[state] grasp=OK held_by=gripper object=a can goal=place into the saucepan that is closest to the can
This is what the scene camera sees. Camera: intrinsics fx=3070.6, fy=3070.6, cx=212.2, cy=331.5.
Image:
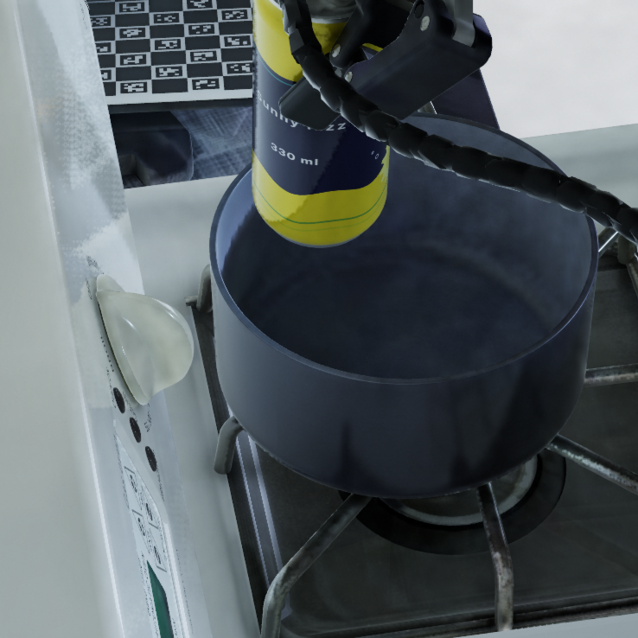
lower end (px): (319, 202)
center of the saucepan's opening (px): (403, 241)
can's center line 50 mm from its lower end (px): (321, 127)
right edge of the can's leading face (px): (377, 204)
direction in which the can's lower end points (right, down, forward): [0.01, 0.58, 0.81]
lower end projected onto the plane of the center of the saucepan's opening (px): (319, 237)
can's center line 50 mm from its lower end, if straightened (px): (318, 115)
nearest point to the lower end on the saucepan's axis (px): (404, 207)

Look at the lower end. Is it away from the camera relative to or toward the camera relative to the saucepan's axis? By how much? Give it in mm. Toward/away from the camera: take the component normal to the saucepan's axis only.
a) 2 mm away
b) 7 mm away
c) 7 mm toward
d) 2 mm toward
a

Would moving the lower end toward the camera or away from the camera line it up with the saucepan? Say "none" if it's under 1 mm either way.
toward

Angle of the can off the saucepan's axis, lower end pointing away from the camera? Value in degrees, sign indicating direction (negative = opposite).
8

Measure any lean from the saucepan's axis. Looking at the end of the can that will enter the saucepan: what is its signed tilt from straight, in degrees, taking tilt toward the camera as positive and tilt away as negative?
-8°

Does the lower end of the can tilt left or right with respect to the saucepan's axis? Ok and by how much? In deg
left, 1°
